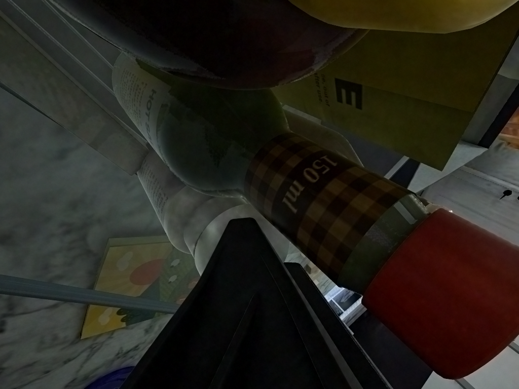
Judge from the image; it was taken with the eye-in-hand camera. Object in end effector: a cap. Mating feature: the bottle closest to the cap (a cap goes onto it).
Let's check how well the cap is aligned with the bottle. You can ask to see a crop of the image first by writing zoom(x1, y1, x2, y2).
zoom(130, 180, 290, 340)
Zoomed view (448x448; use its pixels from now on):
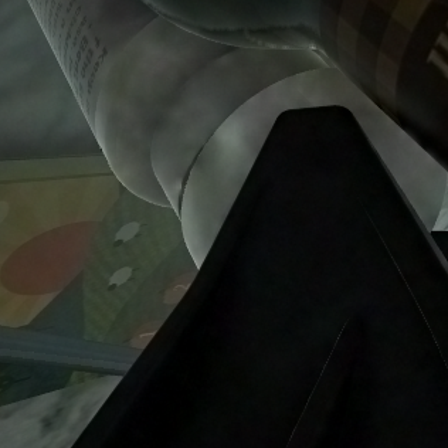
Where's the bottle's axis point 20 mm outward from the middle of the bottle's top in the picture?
(337, 244)
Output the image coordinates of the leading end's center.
(302, 179)
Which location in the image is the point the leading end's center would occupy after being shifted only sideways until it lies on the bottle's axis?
(294, 185)
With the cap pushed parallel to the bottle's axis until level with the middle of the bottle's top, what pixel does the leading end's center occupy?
(289, 162)
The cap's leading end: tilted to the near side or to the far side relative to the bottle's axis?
Far side
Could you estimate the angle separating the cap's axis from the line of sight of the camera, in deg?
46
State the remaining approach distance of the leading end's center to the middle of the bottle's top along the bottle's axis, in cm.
0.5 cm
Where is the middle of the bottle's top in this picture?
(281, 168)
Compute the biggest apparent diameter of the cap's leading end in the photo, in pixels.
258
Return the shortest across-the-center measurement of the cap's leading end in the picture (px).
173
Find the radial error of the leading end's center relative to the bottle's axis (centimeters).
0.2
